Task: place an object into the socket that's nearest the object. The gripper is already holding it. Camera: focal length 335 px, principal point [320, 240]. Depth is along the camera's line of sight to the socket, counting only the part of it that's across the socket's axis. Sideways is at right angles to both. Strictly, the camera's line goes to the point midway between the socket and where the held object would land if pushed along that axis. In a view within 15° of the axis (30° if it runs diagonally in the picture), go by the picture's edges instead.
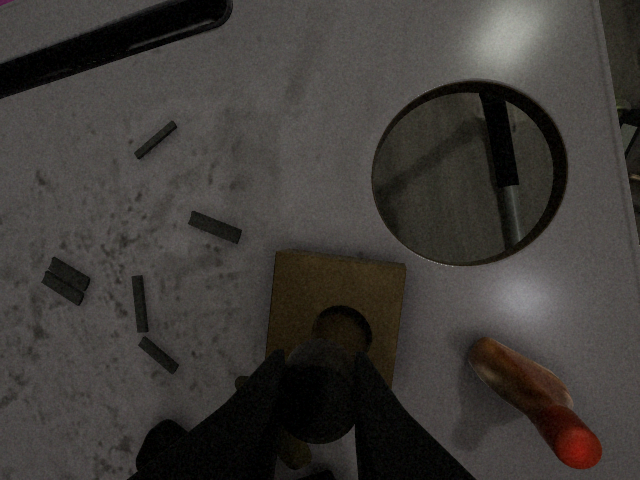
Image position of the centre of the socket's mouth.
[341, 335]
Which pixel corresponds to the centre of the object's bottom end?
[320, 373]
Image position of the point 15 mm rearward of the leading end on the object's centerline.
[318, 395]
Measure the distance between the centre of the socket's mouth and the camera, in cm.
14.9 cm
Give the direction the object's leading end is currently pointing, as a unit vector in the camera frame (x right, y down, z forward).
[0.04, -0.02, 1.00]
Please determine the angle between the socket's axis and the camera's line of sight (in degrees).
20°
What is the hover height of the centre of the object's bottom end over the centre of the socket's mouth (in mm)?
32 mm
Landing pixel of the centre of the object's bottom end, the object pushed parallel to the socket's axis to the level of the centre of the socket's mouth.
[335, 341]
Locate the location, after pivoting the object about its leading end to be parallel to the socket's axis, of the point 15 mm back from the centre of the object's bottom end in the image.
[309, 395]
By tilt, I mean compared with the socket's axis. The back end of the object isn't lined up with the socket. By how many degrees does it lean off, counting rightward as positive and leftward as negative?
+9°
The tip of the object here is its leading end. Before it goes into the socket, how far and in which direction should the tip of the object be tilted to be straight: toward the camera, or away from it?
5° toward the camera
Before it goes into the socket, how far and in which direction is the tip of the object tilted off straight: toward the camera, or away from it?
5° away from the camera
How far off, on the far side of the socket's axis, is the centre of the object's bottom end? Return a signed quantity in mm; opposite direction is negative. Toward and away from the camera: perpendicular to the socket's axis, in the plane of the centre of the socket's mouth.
3
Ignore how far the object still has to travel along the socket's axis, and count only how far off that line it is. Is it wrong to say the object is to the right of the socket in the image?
Yes
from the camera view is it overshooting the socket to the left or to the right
to the left
